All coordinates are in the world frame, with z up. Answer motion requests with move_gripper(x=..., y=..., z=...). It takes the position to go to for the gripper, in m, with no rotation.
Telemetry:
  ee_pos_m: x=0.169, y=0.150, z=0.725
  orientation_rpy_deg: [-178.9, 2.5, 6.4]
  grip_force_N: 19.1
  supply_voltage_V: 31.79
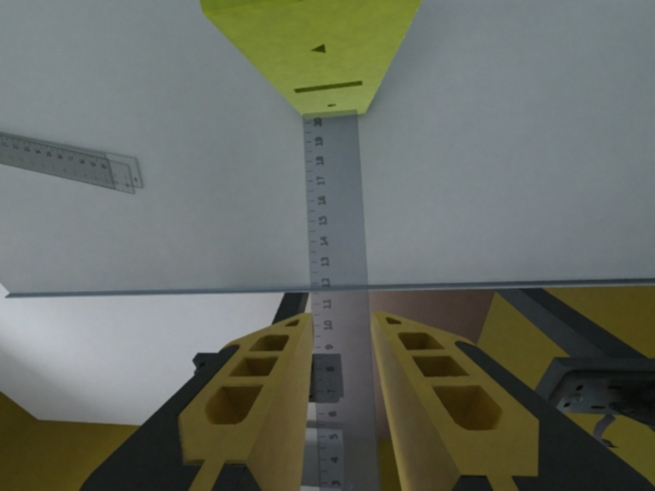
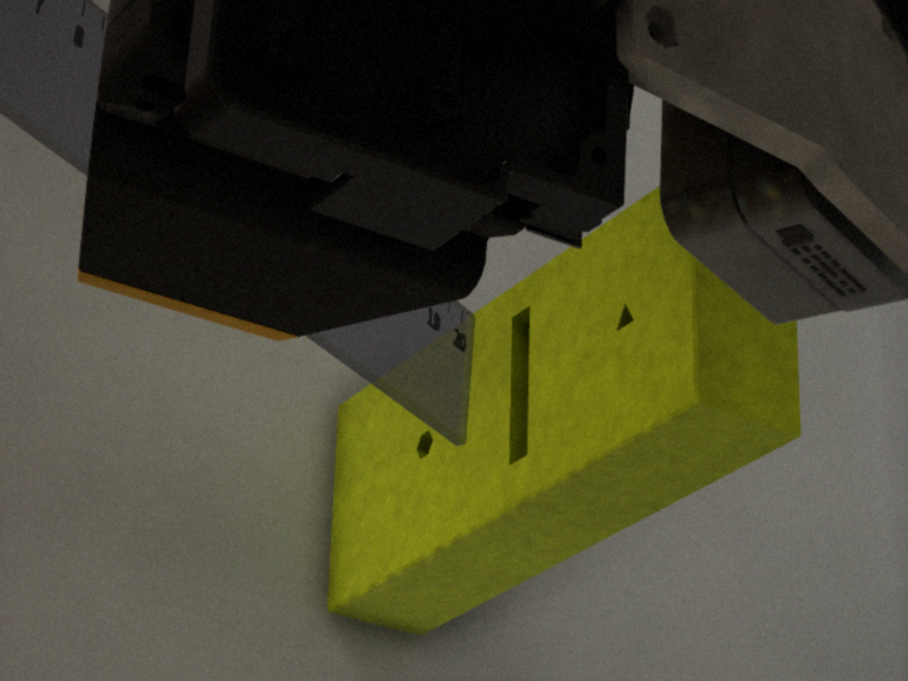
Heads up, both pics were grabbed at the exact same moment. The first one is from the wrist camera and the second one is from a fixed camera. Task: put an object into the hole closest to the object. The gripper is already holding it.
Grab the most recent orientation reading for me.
[-178.9, 2.5, 6.4]
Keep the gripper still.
move_gripper(x=0.169, y=0.150, z=0.725)
